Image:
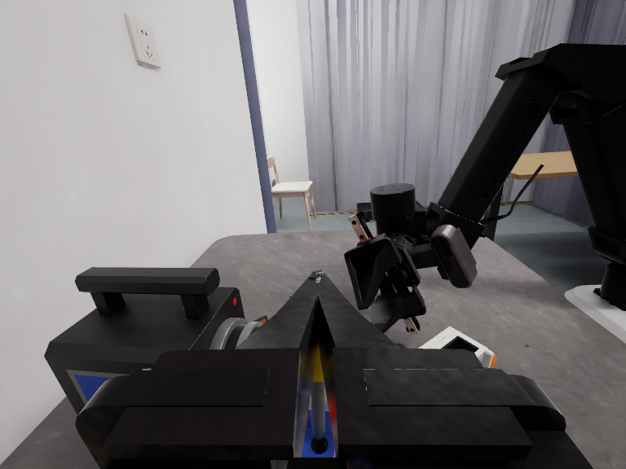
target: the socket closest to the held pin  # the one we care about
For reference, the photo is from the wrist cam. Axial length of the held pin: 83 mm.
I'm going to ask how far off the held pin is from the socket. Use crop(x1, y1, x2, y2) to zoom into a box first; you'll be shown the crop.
crop(250, 369, 350, 469)
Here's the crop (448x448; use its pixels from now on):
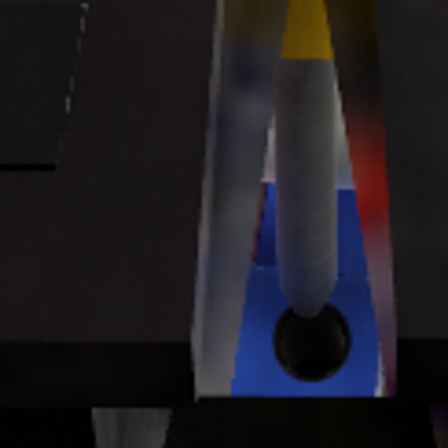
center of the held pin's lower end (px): [307, 300]
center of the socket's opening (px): [311, 339]
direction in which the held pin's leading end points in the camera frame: [0.02, 0.91, 0.41]
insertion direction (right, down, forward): [0.07, 0.93, 0.37]
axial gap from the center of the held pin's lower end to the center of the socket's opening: 1.2 mm
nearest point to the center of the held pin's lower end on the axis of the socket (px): [311, 332]
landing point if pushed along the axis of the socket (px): [308, 307]
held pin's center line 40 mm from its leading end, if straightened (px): [282, 62]
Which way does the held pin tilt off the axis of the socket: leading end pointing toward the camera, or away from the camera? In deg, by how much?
away, 2 degrees
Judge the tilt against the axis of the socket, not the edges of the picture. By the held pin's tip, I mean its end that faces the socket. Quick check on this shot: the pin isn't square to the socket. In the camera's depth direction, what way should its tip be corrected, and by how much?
Toward the camera, 2°
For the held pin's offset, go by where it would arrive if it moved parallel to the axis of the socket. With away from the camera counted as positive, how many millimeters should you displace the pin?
-3.7 mm
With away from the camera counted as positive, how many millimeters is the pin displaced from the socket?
3.7 mm
